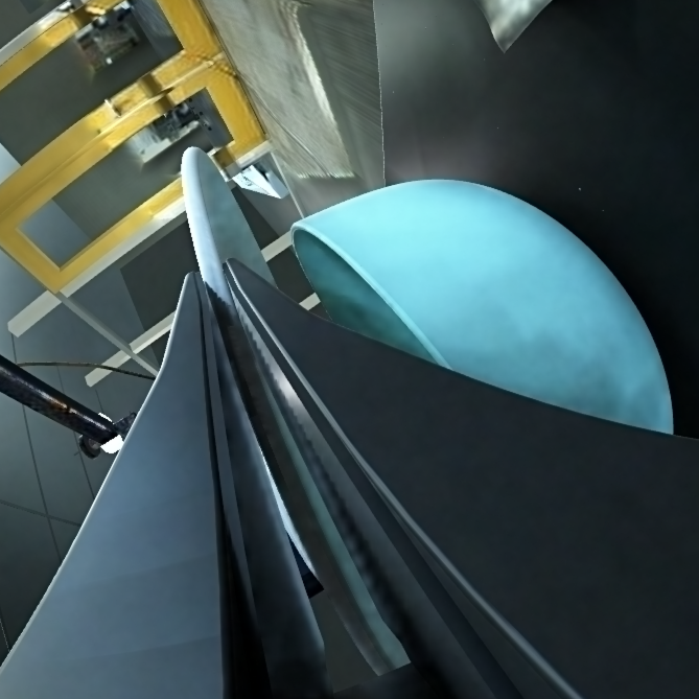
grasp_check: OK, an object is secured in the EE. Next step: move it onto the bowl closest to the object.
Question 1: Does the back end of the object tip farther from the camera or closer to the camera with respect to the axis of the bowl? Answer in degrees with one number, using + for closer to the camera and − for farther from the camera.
0
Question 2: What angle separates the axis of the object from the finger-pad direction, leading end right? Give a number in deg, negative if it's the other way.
81
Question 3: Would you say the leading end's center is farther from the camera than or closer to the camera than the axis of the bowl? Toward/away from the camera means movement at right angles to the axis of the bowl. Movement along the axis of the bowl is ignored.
closer
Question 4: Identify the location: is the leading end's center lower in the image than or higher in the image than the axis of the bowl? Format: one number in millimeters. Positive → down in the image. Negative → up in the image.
-27.7
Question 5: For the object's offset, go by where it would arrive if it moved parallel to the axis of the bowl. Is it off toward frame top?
Yes
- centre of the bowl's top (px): (425, 428)
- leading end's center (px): (316, 411)
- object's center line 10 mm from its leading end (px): (290, 421)
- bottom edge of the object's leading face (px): (412, 651)
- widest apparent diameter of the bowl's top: 485 px
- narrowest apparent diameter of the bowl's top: 69 px
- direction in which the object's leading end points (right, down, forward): [0.92, -0.38, -0.05]
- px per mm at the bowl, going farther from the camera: 0.4
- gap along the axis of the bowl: 28.1 mm
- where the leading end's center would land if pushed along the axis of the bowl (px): (382, 364)
